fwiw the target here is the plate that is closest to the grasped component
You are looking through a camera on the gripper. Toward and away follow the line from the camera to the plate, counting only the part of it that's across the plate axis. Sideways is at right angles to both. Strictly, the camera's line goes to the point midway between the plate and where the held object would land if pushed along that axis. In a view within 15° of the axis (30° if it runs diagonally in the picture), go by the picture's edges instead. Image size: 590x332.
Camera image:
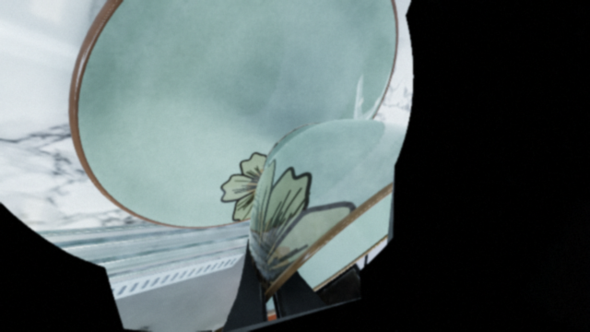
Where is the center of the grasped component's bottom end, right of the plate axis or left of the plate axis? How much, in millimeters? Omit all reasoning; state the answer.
1.9 mm right

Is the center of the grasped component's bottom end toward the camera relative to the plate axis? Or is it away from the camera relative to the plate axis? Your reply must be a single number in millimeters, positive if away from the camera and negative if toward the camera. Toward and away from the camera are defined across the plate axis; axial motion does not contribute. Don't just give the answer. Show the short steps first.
Leading end at [298, 154], plate at [279, 135]
Gap along the axis ≈ 18.5 mm
Pushed straight in, it lands at [284, 137]
Its miss has a component of 4.1 px away from the camera
Scale that way ≈ 0.93 px/mm
Offset = 4.1 / 0.93 = 4.4 mm
So: 4.4

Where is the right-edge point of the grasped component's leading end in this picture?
[329, 129]

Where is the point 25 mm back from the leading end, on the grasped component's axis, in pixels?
[321, 182]

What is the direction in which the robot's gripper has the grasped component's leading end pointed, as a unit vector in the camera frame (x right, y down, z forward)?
[-0.53, -0.68, 0.51]

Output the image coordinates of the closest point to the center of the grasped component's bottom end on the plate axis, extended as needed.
[293, 153]
